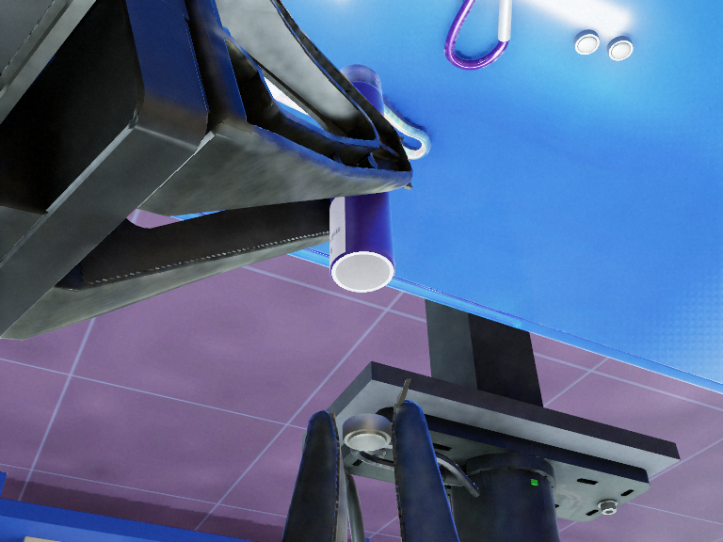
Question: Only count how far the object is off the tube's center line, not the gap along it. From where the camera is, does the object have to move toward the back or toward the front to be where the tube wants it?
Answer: front
